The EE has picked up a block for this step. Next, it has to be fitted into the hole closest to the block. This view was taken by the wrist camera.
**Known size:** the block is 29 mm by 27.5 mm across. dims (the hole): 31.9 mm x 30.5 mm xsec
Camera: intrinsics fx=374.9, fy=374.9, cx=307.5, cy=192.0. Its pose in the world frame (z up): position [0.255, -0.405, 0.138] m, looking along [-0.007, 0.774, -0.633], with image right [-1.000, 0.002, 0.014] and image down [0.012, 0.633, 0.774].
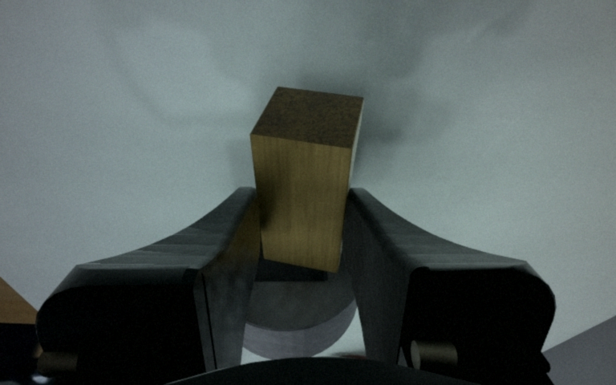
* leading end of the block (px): (307,238)
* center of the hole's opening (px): (286,246)
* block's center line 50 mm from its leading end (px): (310,137)
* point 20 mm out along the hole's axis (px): (285,218)
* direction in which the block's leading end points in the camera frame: [-0.01, 0.72, 0.70]
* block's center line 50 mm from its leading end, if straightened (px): (311,149)
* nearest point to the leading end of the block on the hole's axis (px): (286,243)
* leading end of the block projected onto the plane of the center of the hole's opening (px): (307,241)

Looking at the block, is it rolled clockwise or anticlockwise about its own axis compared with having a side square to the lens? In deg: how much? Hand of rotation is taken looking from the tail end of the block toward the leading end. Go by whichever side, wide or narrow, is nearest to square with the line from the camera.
clockwise, 12°

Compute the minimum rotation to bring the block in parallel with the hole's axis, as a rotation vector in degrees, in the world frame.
[-6, 0, 0]

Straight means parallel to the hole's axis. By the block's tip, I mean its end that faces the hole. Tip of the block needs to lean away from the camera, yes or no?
Yes

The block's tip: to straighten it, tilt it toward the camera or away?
Away, by 6°.

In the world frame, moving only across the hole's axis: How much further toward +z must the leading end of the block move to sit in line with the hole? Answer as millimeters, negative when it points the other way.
2.5

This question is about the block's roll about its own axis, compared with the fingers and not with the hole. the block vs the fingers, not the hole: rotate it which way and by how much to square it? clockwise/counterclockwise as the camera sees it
counterclockwise, 14°

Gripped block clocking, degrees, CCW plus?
-14°

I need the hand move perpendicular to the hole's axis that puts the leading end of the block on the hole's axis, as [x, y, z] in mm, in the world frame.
[8.5, -0.2, 2.5]

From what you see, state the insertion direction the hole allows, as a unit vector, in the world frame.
[0.03, 1.00, 0.00]

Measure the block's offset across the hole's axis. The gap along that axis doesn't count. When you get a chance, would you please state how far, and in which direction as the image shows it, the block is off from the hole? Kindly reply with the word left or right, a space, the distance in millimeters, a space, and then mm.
right 8.6 mm

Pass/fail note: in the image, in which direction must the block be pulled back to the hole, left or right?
Left

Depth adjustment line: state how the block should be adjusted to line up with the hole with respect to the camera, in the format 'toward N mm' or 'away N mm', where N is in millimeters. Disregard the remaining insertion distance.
toward 2.5 mm

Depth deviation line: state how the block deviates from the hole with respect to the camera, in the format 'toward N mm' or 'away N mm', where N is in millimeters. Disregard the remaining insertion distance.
away 2.5 mm

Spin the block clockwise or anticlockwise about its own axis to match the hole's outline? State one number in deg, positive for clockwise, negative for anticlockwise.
-14
